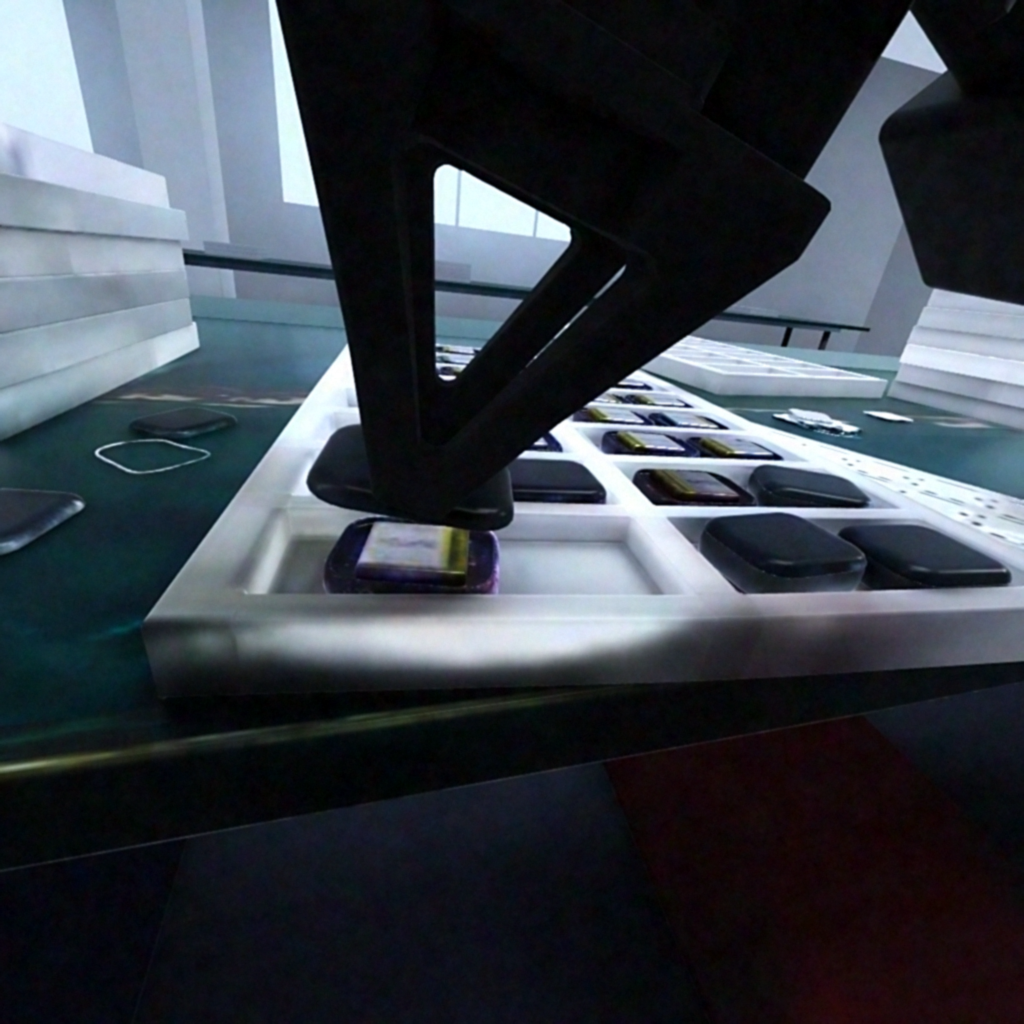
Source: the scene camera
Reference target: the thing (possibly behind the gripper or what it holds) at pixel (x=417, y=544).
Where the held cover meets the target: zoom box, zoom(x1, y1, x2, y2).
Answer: zoom(240, 350, 600, 710)
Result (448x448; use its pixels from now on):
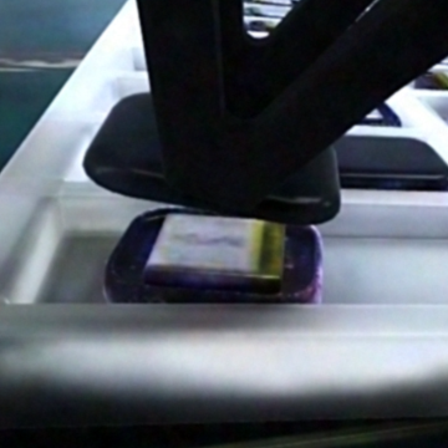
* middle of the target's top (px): [220, 241]
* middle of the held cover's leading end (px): [222, 157]
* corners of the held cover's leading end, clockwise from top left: [121, 94], [332, 137], [344, 235], [65, 186]
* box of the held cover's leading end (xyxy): [65, 94, 344, 235]
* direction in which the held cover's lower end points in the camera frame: [-0.25, 0.83, 0.50]
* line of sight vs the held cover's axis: 61.2°
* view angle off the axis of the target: 60.3°
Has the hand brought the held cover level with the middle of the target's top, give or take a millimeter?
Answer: no
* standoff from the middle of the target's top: 26.1 mm
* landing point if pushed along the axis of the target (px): [218, 272]
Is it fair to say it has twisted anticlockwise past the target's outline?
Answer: Yes
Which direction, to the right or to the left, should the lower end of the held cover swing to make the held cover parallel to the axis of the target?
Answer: right
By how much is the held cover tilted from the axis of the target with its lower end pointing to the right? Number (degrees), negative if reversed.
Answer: -7.3
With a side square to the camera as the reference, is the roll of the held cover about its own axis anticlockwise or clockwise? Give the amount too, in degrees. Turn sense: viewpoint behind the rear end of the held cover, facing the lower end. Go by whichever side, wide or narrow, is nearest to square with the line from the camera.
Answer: 0.7° clockwise
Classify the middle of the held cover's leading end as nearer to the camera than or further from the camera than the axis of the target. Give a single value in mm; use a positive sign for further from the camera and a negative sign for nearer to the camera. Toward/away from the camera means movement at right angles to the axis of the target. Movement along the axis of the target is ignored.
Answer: -13.1
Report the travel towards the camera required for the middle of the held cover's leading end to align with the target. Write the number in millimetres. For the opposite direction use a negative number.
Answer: -13.1
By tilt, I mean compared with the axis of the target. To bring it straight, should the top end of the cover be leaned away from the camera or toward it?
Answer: Lean it 6.8 degrees away from the camera.
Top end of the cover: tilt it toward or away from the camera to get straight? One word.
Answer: away
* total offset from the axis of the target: 13.1 mm
